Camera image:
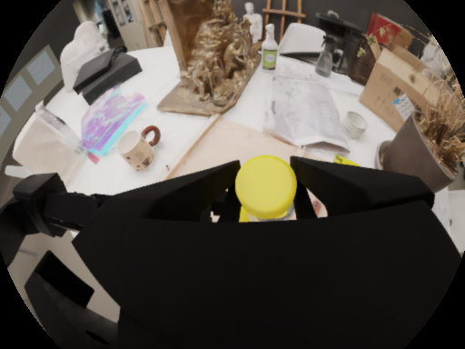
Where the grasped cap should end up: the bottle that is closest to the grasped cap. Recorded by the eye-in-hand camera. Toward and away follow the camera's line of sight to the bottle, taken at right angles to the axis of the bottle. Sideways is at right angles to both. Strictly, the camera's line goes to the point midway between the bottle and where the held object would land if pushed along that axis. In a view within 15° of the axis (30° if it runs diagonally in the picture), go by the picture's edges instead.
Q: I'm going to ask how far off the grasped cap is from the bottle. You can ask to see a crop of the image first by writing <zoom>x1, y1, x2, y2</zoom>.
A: <zoom>210, 140, 320, 250</zoom>
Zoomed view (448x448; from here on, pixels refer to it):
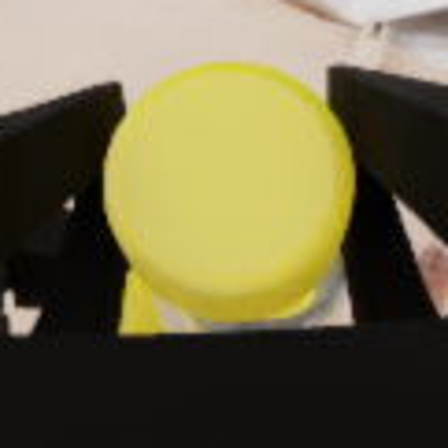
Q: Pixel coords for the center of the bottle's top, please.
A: (266, 244)
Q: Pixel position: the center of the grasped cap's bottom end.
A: (232, 211)
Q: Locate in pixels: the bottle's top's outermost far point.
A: (292, 170)
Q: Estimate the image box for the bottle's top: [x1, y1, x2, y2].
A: [178, 165, 350, 331]
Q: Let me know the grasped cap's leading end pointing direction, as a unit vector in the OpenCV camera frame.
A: [0.23, 0.35, 0.91]
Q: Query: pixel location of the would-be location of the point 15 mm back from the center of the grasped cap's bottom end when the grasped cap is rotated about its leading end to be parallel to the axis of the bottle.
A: (246, 163)
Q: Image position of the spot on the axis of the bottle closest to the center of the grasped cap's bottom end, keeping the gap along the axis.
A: (271, 234)
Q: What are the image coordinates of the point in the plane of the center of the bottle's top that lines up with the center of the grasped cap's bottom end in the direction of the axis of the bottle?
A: (229, 223)
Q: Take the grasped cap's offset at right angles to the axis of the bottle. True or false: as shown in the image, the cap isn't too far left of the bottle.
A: False
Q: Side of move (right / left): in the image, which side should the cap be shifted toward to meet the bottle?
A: Right
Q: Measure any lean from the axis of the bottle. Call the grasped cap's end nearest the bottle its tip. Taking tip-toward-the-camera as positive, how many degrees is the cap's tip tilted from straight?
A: -10 degrees
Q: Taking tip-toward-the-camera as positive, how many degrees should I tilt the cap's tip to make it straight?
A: 10 degrees
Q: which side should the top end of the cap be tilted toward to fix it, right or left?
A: right
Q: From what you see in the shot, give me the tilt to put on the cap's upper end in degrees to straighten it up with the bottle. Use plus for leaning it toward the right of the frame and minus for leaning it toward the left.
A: 5°
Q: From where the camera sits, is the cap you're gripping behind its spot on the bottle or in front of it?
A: Behind
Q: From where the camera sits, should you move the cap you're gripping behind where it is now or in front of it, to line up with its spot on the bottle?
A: In front
